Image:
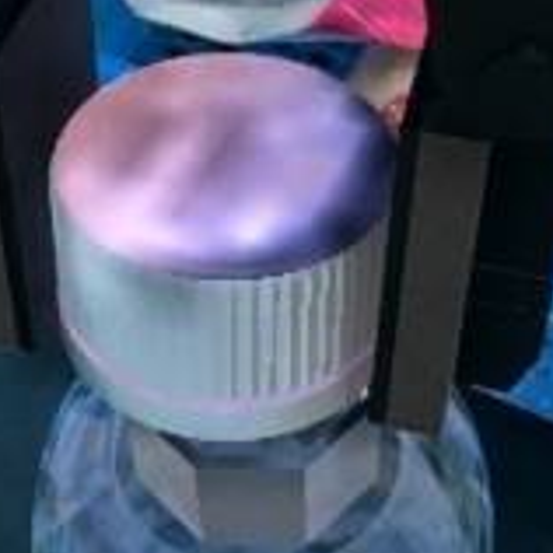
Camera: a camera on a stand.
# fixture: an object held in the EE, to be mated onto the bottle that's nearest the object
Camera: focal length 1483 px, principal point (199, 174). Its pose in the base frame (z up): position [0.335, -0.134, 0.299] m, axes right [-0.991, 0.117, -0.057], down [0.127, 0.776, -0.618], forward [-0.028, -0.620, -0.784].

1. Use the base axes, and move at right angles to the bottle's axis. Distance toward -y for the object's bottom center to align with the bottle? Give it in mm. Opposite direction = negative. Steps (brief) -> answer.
Move to the right ≈ 2.1 mm, along [-1.00, 0.08, 0.00]
Move further from the camera ≈ -2.6 mm, along [-0.08, -1.00, 0.00]
y: 2.1 × 0.08 + -2.6 × -1.0 = 2.8 mm
Final answer: -2.8
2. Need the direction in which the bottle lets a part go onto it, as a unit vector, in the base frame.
[0.00, 0.00, -1.00]
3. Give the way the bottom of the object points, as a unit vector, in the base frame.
[0.06, 0.17, -0.98]
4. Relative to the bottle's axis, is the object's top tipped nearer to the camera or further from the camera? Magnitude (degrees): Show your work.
Bottom at (227, 310)
20 mm back along its center line: (227, 154)
If it were straight, that would be at (217, 183)
The difference has a component of 31.1 px further from the camera
At about 8.96 px/mm, that's 31.1 / 8.96 = 3.5 mm
Its top leans asin(3.5 / 20) = 10° that way, so its bottom points nearer to the camera
Final answer: Further, 10°
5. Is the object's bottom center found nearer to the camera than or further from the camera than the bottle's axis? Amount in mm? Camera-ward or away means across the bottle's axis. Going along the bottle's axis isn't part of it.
Further, 2.6 mm
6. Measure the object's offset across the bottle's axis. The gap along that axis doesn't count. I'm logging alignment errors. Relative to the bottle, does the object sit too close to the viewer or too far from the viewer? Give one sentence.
It sits too far from the viewer.
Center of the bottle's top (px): (252, 351)
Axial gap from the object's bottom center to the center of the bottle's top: 3.7 mm
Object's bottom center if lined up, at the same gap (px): (250, 331)
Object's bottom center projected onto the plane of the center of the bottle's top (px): (229, 330)
